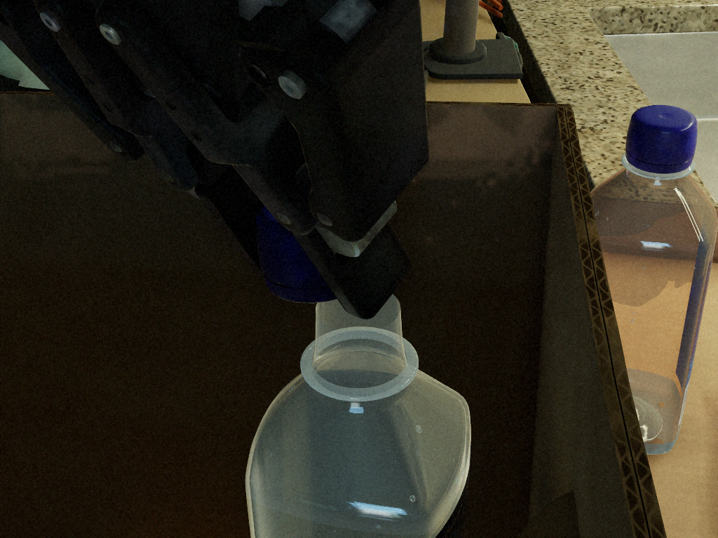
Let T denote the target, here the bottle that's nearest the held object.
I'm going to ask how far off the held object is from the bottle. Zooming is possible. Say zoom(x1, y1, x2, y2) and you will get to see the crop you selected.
zoom(180, 150, 430, 400)
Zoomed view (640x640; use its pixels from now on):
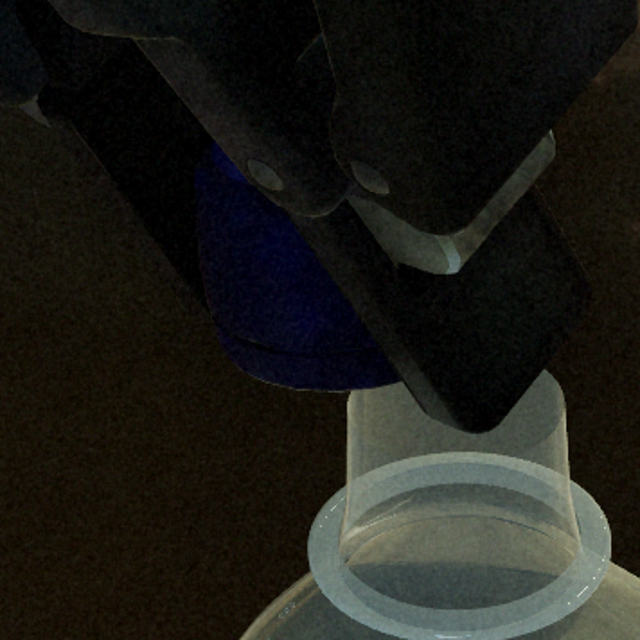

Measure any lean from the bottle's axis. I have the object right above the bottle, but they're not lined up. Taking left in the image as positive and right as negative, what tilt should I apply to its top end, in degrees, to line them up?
-5°

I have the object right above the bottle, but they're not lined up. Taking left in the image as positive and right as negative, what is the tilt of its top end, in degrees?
5°

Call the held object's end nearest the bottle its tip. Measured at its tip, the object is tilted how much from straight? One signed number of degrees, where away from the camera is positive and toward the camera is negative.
-4°

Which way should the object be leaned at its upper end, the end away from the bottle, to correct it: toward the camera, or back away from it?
Toward the camera

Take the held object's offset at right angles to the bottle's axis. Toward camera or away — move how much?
7.1 mm toward the camera.

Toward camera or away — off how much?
7.1 mm away from the camera.

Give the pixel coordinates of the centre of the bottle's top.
[455, 403]

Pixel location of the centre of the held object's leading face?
[358, 323]

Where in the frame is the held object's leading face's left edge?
[218, 338]

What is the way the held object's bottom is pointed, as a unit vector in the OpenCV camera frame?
[0.10, 0.88, 0.47]

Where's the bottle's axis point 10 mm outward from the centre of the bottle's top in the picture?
[454, 324]

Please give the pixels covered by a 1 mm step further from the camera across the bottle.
5.3

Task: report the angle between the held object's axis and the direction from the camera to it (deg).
62

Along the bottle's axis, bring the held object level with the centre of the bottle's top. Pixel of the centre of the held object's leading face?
[361, 369]

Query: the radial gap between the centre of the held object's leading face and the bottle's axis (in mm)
12.3
